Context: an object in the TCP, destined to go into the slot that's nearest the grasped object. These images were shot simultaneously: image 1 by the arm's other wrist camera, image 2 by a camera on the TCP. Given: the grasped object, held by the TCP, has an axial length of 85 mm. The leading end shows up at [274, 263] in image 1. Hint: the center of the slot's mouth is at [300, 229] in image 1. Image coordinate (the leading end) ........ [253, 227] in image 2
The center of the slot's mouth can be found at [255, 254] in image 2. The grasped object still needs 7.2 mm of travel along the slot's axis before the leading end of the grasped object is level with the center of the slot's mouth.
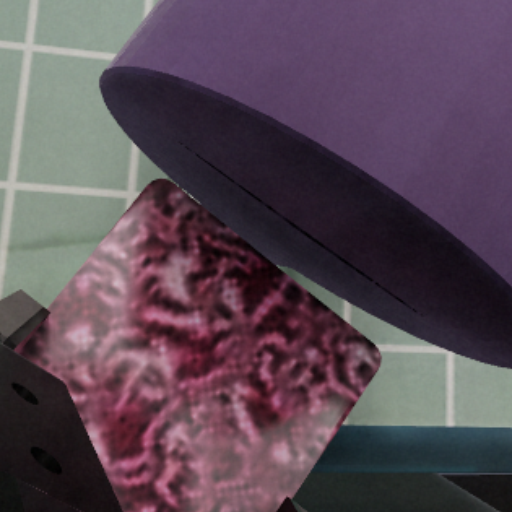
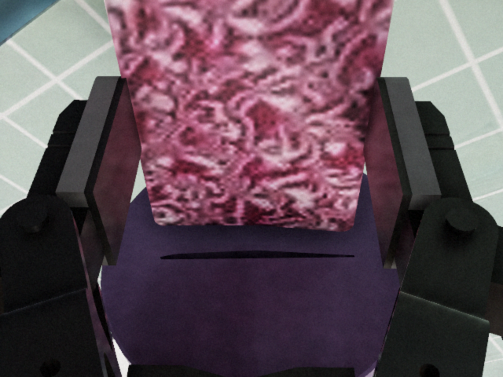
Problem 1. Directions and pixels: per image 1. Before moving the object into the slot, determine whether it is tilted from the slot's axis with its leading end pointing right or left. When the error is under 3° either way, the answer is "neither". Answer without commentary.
Right

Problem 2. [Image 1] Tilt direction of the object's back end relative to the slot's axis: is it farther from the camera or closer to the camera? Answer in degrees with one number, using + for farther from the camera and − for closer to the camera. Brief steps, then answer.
If it were straight, the object would be seen about 82° from end-on
It's seen about 85° from end-on
Its back end leans 85 - 82 = 3° farther from the camera, so its leading end points closer to the camera
Answer: 3

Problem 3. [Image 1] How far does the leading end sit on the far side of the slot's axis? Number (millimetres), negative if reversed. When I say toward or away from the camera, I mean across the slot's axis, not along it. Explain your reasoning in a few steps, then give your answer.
Image 1: leading end at [274, 263], slot at [300, 229]
Image 2: leading end at [253, 227], slot at [255, 254]
Let g be the gap along the axis, d the offset away from image 1's camera, and s the offset to the right in image 1
s ≈ -0.7 mm
In image 1 it looks 8.0 mm out along the axis: 0.98 g + 0.21 d = 8.0
In image 2 it looks 7.8 mm out along the axis: 0.54 g + 0.84 d - 0.08 s = 7.8
Solving: g = 7.2 mm, d = 4.6 mm
Answer: 4.6
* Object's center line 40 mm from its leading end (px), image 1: [140, 443]
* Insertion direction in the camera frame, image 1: [0.55, -0.80, 0.24]
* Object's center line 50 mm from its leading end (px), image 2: [250, 84]
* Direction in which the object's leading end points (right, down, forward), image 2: [0.01, 0.68, 0.73]
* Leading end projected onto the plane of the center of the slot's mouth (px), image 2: [255, 240]
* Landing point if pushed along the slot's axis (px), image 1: [294, 232]

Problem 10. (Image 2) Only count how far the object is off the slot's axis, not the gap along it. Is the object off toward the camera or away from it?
away

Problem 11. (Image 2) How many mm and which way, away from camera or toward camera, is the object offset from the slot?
4.6 mm away from the camera.
